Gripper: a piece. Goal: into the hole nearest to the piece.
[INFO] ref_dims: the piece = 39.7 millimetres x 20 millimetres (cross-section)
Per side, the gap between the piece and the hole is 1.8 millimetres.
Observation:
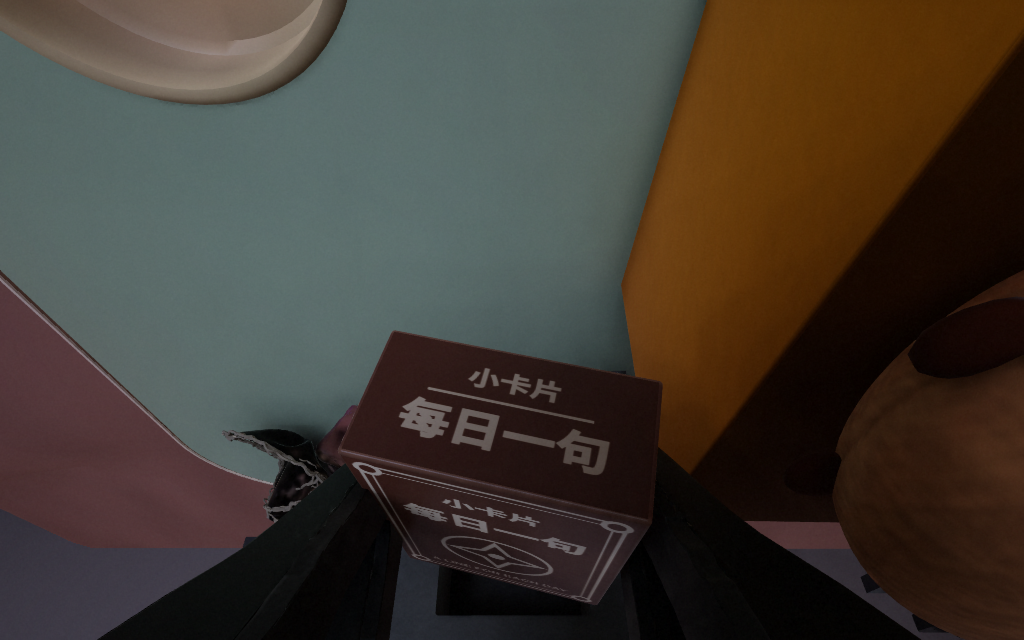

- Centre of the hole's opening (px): x=513, y=569
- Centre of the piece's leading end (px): x=511, y=531
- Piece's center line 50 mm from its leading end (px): x=506, y=430
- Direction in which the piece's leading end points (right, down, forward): [0.01, 0.60, 0.80]
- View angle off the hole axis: 14°
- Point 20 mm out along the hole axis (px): x=511, y=549
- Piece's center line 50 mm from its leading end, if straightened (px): x=503, y=418
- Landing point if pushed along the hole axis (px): x=515, y=586

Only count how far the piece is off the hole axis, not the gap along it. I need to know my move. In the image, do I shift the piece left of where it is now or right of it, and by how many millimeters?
Left of it, 1 mm

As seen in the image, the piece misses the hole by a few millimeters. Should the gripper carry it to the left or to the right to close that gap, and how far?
To the left, 1 mm

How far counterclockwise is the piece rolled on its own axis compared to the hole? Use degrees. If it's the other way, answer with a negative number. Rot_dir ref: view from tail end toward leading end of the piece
-13

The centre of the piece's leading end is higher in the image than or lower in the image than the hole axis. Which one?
Lower

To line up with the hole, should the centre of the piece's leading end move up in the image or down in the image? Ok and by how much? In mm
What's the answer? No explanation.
Up, 5 mm

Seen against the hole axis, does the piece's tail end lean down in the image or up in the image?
Down

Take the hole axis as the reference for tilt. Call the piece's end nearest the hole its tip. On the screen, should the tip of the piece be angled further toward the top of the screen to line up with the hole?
No

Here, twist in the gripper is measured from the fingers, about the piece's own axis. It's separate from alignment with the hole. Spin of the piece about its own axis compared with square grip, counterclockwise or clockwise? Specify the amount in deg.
Clockwise, 14°

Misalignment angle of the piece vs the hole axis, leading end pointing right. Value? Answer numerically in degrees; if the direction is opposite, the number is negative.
-1

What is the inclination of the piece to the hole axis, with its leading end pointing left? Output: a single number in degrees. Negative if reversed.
1
